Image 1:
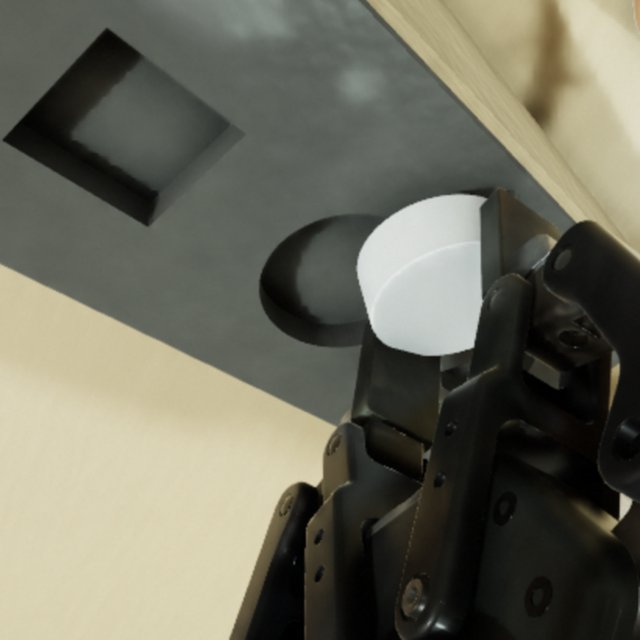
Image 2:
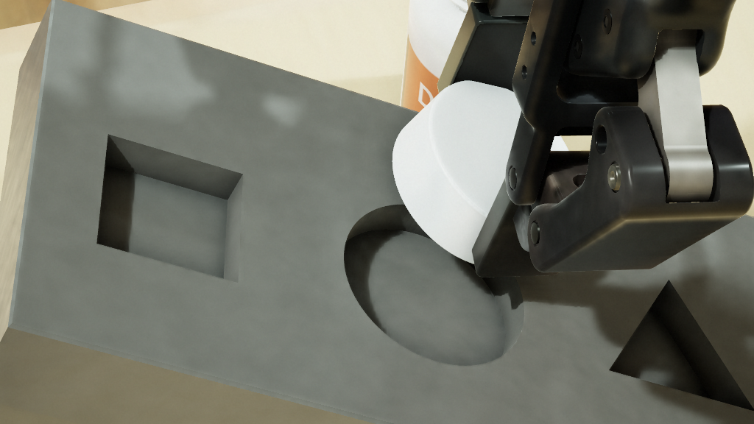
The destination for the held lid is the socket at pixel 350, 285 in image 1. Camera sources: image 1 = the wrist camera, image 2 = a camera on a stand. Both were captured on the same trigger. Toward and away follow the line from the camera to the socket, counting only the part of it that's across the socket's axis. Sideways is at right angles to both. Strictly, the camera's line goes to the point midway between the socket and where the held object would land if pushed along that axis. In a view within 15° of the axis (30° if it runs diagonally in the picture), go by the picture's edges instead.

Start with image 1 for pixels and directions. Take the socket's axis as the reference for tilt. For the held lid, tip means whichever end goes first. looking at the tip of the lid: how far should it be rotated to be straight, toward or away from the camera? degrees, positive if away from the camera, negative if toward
+8.8°
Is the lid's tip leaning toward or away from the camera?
It's leaning toward the camera.
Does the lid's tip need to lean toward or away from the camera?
It needs to lean away from the camera.
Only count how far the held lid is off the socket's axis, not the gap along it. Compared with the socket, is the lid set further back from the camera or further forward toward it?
Further forward
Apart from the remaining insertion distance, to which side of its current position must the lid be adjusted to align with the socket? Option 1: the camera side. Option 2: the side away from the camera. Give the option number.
2
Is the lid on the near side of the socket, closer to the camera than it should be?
Yes
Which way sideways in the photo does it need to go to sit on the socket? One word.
left
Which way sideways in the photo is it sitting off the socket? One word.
right
